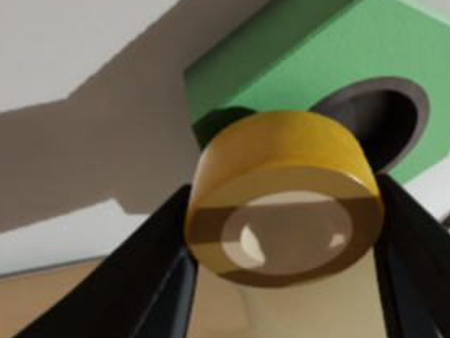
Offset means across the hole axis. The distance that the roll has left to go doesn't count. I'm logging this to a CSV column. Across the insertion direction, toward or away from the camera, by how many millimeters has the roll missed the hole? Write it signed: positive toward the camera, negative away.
16
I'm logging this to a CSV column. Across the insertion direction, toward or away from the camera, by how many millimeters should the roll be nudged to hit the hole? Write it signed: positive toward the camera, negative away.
-16
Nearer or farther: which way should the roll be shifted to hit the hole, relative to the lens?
Farther
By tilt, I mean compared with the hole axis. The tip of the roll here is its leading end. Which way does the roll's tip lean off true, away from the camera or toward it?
Away
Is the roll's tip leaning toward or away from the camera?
It's leaning away from the camera.
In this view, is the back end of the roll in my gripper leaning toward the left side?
Yes
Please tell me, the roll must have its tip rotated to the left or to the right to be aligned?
To the left.
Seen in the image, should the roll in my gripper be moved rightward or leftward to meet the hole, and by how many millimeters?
Rightward, 23 mm
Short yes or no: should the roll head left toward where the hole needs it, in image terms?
No
